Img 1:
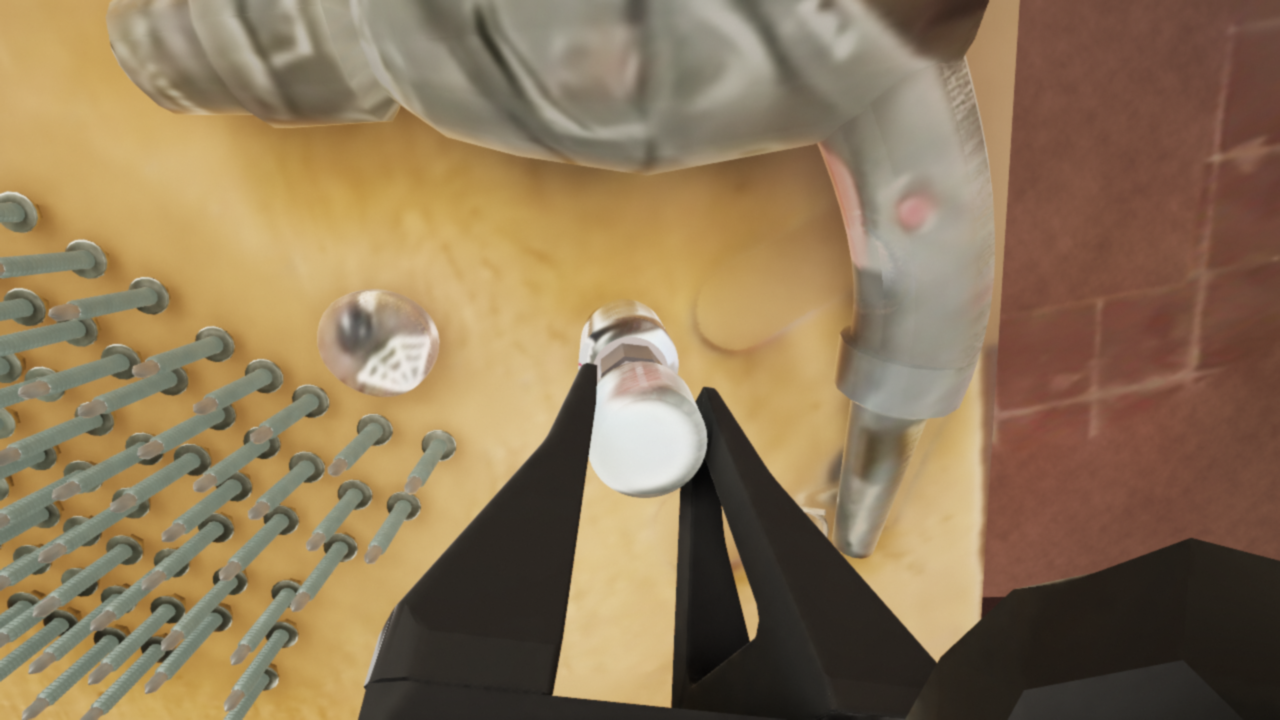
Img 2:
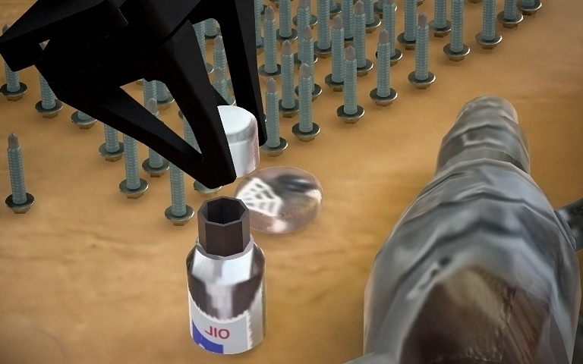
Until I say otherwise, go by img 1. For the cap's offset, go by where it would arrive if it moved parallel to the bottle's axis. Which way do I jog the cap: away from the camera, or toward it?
away

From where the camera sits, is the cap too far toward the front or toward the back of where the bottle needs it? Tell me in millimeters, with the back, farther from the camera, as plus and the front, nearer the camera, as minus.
-2.8 mm

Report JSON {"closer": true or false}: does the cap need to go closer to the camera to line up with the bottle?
{"closer": false}
